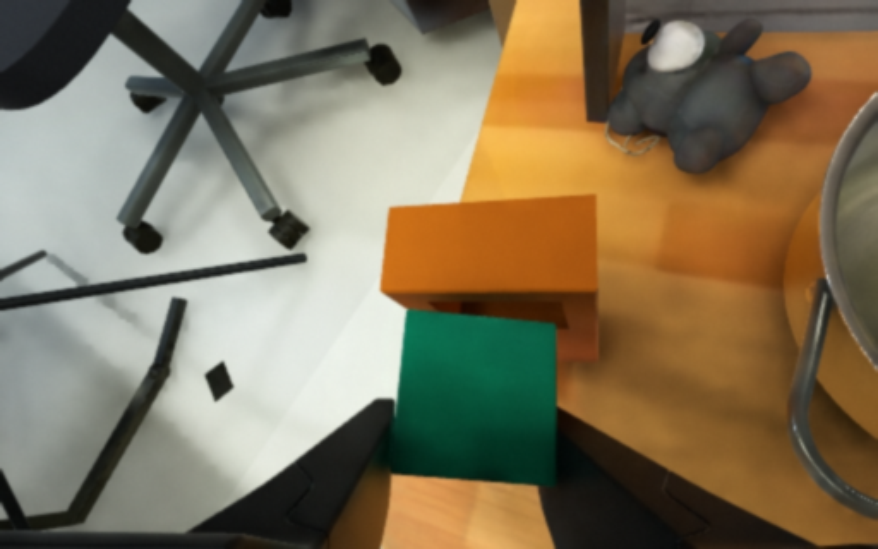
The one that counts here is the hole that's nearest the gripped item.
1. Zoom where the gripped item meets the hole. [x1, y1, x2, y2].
[220, 150, 590, 520]
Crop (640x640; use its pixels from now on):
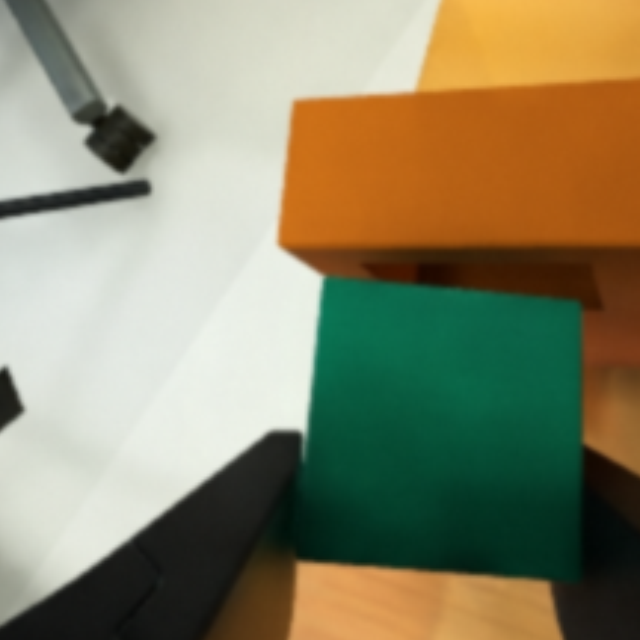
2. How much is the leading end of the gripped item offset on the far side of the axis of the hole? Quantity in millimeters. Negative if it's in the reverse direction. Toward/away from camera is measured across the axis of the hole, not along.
-16
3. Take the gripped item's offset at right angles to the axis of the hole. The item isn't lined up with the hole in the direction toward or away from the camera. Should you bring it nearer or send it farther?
Farther
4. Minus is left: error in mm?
-7 mm
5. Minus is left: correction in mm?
7 mm
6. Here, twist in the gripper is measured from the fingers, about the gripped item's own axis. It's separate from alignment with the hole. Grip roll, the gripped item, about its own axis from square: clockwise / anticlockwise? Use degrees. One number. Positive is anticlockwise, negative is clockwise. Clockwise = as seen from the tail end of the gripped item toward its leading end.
-2
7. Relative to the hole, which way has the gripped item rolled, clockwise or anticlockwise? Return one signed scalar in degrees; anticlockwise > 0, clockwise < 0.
-22
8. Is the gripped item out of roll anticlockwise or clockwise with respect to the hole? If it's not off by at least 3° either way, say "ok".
clockwise
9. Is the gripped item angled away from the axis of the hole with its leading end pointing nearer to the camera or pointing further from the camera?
further
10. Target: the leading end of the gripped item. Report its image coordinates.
(434, 315)
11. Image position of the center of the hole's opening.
(489, 288)
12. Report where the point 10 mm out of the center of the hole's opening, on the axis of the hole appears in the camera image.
(487, 357)
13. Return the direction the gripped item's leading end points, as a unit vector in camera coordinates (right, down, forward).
[0.08, -0.94, 0.33]
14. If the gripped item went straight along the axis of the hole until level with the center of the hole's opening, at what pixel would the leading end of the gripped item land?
(437, 259)
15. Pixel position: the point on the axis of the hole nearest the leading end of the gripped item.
(487, 338)
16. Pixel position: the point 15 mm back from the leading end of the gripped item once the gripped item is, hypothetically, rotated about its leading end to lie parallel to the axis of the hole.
(427, 437)
